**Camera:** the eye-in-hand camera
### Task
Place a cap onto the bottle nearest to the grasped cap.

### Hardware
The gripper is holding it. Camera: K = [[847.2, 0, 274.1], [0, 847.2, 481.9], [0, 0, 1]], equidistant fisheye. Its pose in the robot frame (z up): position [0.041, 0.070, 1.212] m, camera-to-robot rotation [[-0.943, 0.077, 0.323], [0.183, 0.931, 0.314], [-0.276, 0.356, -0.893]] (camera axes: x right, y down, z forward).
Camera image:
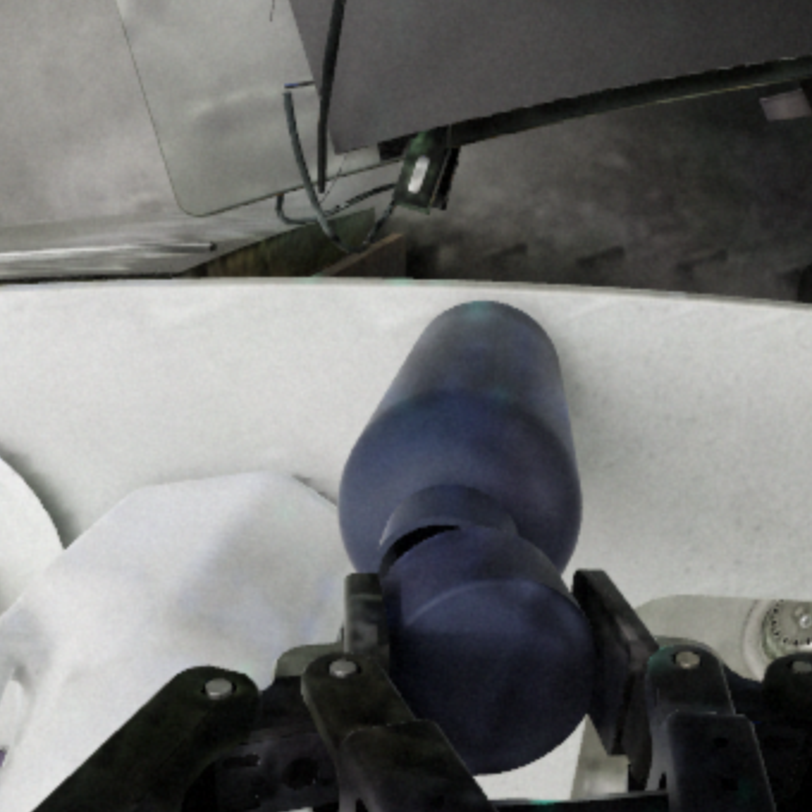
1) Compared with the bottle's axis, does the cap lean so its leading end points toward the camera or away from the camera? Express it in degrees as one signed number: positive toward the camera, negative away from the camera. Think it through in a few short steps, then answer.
Leading end at (469, 619)
20 mm back along its center line: (484, 666)
If it were straight, that would be at (460, 672)
The difference has a component of 8.7 px toward the camera
At about 4.39 px/mm, that's 8.7 / 4.39 = 2.0 mm
Its rear end leans asin(2.0 / 20) = 6° that way, so its leading end points away from the camera
Final answer: -6
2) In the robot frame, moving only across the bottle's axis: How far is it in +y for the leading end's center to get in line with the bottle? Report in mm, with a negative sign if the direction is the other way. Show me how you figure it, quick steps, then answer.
Move right ≈ -7.1 mm, along [-0.97, 0.25, 0.00]
Move away from the camera ≈ 6.6 mm, along [0.25, 0.97, 0.00]
y: -7.1 × 0.25 + 6.6 × 0.97 = 4.6 mm
Final answer: 4.6
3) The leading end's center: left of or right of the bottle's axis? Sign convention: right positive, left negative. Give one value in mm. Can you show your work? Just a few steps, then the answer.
Leading end at (469, 619), bottle at (443, 586)
Gap along the axis ≈ 25.0 mm
Pushed straight on, it lands at (476, 567)
Its miss has a component of 29.6 px right
Scale that way ≈ 4.16 px/mm
Offset = 29.6 / 4.16 = 7.1 mm
Final answer: 7.1
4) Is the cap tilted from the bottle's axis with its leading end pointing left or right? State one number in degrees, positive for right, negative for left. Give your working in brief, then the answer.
Leading end at (469, 619)
20 mm back along its center line: (484, 666)
If it were straight, that would be at (460, 672)
The difference has a component of 22.3 px right
At about 5.22 px/mm, that's 22.3 / 5.22 = 4.3 mm
Its rear end leans asin(4.3 / 20) = 12° that way, so its leading end points left
Final answer: -12
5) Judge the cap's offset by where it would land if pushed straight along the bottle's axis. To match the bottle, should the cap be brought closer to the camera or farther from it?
Farther
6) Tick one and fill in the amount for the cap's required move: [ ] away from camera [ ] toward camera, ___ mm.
Away from camera, 6.6 mm
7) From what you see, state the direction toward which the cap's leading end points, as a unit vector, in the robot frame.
[0.23, 0.04, -0.97]
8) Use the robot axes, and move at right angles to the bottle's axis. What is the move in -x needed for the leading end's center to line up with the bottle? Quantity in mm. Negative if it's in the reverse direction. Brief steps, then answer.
Move right ≈ -7.1 mm, along [-0.97, 0.25, 0.00]
Move away from the camera ≈ 6.6 mm, along [0.25, 0.97, 0.00]
x: -7.1 × -0.97 + 6.6 × 0.25 = 8.5 mm
Final answer: -8.5
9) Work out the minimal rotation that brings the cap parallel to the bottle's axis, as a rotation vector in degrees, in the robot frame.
[-2, 13, 0]
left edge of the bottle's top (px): (368, 572)
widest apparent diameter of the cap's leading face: 200 px
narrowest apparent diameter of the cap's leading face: 176 px
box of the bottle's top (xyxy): [369, 517, 518, 649]
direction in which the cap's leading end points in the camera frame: [0.06, -0.29, 0.96]
